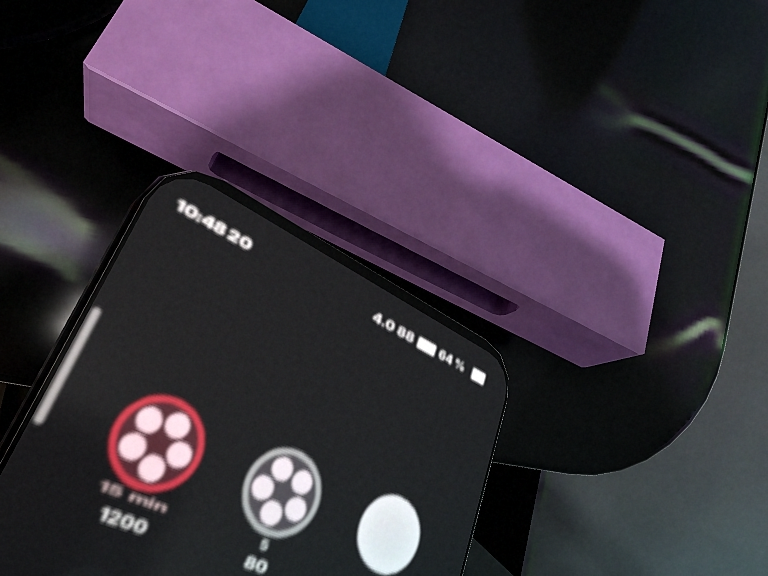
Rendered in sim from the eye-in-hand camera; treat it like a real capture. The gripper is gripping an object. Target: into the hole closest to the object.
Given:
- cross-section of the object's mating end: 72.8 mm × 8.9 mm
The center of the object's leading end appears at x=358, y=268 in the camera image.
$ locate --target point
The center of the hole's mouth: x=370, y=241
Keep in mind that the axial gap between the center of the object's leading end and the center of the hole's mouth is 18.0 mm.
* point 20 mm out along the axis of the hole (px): x=338, y=324
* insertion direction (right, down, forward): [0.31, -0.87, 0.39]
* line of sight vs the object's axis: 66.7 deg
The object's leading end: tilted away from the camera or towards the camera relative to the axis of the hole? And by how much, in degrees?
towards, 0.2 deg
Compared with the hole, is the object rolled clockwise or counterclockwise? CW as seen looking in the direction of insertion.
clockwise
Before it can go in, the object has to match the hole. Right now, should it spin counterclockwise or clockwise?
counterclockwise
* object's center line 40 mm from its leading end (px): x=270, y=501
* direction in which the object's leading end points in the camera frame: [0.31, -0.87, 0.38]
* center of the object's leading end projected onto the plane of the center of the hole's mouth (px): x=391, y=183
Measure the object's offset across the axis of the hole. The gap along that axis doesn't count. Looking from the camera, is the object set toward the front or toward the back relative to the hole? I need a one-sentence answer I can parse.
It is set toward the front.
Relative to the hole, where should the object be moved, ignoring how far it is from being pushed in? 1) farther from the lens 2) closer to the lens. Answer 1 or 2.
1
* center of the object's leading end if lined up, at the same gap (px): x=342, y=315
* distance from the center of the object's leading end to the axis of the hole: 25.6 mm
